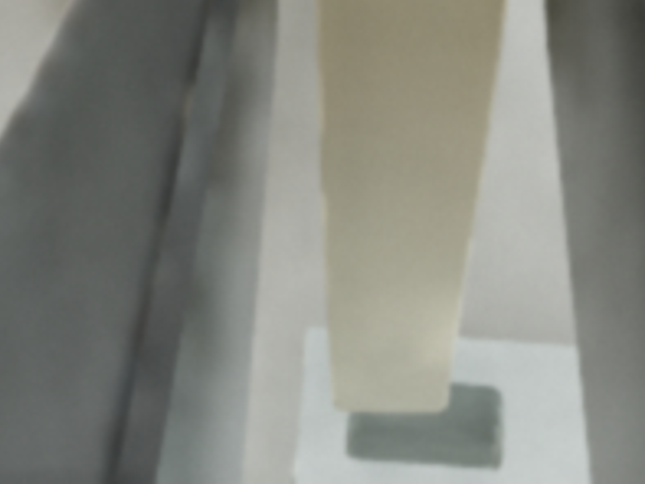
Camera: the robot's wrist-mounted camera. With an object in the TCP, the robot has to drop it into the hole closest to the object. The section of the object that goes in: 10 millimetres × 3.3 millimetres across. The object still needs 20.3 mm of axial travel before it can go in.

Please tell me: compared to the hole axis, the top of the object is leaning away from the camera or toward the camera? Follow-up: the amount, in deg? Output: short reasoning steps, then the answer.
If it were straight, the object would be seen about 19° from end-on
It's seen about 17° from end-on
Its top leans 19 - 17 = 2° toward the camera, so its bottom points away from the camera
Answer: 2° toward
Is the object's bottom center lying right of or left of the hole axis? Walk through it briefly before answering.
Bottom at [389, 393], hole at [425, 421]
Gap along the axis ≈ 20.3 mm
Pushed straight in, it lands at [386, 468]
Its miss has a component of 36.0 px left
Scale that way ≈ 10.79 px/mm
Offset = 36.0 / 10.79 = 3.3 mm
Answer: left
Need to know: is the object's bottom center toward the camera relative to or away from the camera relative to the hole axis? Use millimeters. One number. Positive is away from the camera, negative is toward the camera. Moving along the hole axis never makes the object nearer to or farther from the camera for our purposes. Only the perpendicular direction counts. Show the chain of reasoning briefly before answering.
Bottom at [389, 393], hole at [425, 421]
Gap along the axis ≈ 20.3 mm
Pushed straight in, it lands at [386, 468]
Its miss has a component of 49.4 px toward the camera
Scale that way ≈ 10.91 px/mm
Offset = 49.4 / 10.91 = 4.5 mm
Answer: -4.5
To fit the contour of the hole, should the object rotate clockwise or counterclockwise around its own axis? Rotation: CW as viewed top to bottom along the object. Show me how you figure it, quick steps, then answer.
Across its bottom, its midline runs from [332, 393] to [446, 394]
Matched to the hole, that would run from [332, 389] to [446, 398]
So it's rolled about 4° counterclockwise
Answer: clockwise
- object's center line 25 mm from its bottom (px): [393, 291]
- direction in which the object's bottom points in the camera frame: [0.00, 0.58, 0.82]
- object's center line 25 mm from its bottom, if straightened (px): [394, 281]
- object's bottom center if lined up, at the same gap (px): [432, 344]
